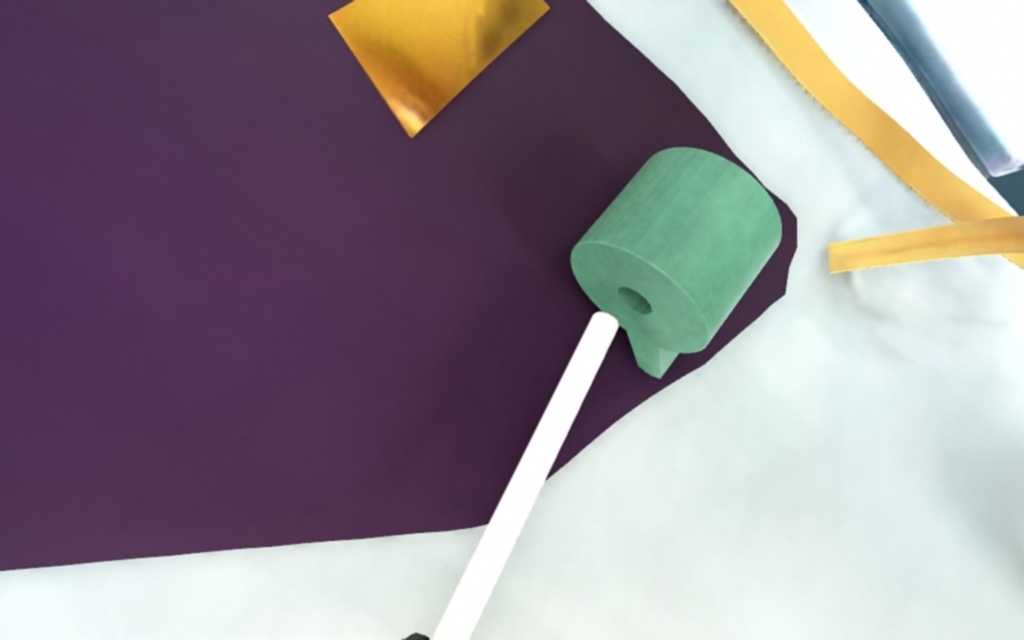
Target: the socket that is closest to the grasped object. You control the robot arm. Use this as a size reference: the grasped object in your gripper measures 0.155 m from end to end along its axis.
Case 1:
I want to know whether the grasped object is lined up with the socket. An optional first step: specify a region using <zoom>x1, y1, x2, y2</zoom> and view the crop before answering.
<zoom>550, 250, 700, 400</zoom>
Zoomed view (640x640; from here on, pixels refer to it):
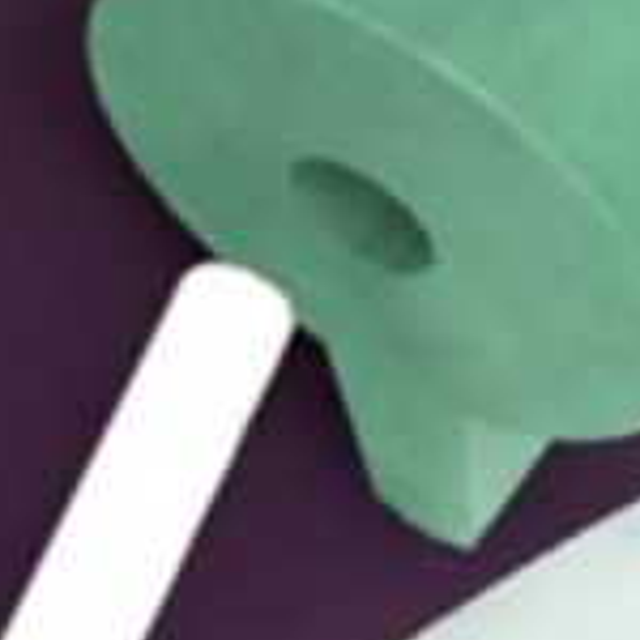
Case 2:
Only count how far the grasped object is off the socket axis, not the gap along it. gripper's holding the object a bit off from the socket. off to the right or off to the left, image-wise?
to the left
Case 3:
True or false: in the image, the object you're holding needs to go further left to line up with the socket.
False
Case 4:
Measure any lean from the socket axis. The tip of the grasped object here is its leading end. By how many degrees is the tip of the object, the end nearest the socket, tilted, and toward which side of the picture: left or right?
11° to the left
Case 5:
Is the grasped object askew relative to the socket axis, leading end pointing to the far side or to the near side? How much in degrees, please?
Far side, 1°
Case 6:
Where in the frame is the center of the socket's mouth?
(361, 216)
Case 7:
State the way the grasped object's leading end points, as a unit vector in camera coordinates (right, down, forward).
[0.46, -0.84, 0.29]
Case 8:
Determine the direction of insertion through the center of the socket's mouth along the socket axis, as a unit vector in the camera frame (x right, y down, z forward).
[0.63, -0.74, 0.25]
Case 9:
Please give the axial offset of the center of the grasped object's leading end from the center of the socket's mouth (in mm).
10.0 mm
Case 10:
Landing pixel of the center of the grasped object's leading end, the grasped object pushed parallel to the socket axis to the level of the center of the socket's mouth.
(323, 189)
